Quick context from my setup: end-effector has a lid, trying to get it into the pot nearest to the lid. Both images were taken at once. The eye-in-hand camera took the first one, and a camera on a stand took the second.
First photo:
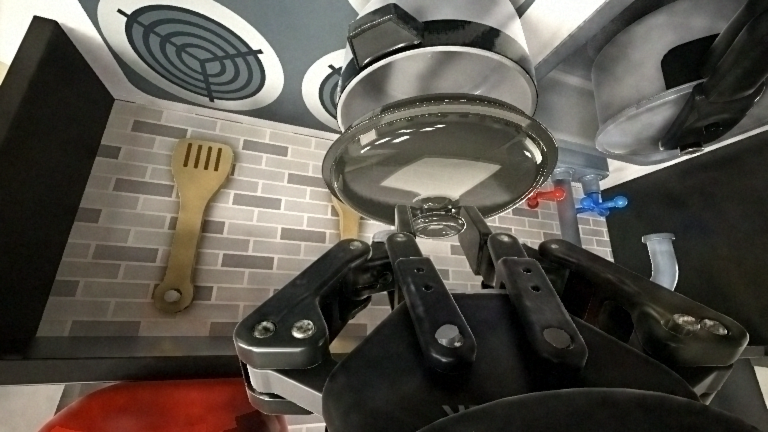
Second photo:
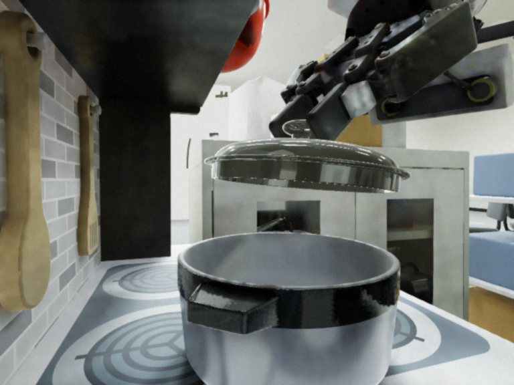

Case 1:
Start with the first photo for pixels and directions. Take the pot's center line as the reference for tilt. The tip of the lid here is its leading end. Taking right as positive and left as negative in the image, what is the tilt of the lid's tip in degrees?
-2°
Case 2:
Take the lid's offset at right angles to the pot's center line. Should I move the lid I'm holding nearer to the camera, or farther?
I should move it farther.
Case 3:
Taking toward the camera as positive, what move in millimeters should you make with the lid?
-16.0 mm
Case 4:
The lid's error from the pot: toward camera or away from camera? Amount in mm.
Toward camera, 16.0 mm.
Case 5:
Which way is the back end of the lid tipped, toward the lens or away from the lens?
Toward the lens
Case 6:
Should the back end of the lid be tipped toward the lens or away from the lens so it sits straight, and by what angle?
Away from the lens, 5°
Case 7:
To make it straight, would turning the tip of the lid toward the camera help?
Yes
